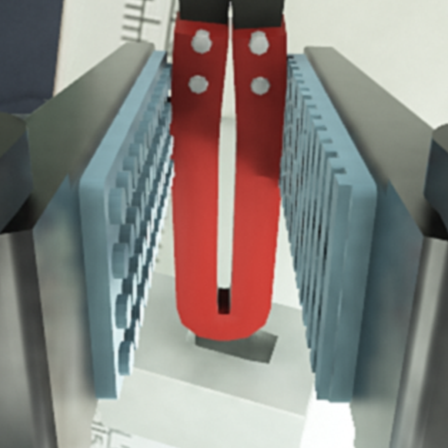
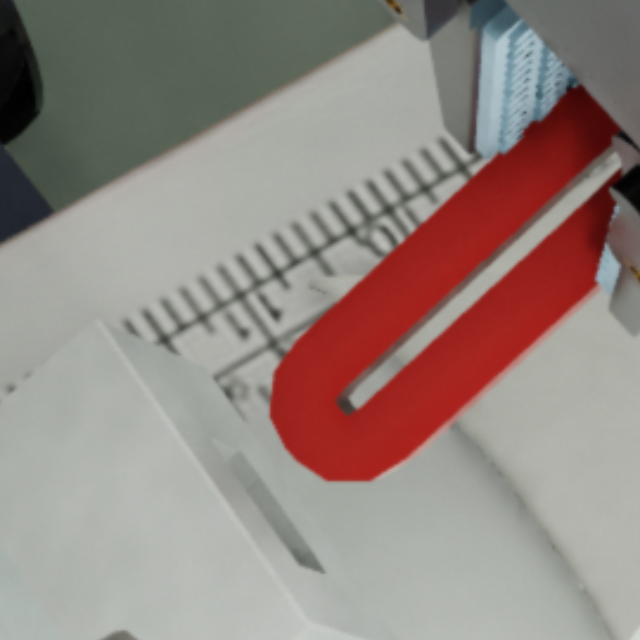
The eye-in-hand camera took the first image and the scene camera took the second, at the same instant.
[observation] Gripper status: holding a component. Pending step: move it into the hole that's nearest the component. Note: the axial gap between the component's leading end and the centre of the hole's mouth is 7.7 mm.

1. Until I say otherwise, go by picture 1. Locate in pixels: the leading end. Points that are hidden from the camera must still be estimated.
[223, 327]

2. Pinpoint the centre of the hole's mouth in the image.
[231, 338]

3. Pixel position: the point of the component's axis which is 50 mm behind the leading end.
[228, 122]

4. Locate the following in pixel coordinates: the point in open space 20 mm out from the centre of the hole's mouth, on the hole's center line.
[237, 274]

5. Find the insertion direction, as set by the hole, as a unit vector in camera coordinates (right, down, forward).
[-0.06, 0.75, 0.66]

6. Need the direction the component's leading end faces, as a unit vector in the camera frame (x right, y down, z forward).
[-0.03, 0.76, 0.65]

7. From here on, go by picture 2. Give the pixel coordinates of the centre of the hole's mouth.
[268, 506]

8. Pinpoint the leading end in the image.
[298, 452]

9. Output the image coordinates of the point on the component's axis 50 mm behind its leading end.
[612, 165]

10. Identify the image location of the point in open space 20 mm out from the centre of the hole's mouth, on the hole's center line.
[394, 398]

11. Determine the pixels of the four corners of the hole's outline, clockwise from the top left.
[208, 437], [241, 450], [329, 575], [297, 564]

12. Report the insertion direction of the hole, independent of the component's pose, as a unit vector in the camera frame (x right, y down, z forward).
[-0.74, 0.64, 0.19]

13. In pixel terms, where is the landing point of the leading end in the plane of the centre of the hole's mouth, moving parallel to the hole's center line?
[249, 494]

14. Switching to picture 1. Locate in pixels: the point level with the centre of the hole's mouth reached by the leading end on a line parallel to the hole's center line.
[221, 350]

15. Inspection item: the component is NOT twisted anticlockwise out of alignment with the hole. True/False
False

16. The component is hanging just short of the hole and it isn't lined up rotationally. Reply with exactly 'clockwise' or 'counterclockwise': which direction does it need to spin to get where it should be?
clockwise

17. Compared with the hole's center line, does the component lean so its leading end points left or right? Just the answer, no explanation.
Right

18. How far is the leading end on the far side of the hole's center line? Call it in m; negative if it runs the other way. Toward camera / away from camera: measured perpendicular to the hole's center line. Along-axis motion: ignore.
-0.0037

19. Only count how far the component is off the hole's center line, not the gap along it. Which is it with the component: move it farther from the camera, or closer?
Move it farther from the camera, 3.7 mm.

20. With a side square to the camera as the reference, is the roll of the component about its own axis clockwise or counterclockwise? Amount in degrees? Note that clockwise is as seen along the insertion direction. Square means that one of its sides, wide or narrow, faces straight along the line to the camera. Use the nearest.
Counterclockwise, 1°

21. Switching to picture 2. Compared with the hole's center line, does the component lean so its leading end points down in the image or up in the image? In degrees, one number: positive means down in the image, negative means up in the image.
+2

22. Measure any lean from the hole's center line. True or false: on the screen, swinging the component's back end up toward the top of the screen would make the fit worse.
True
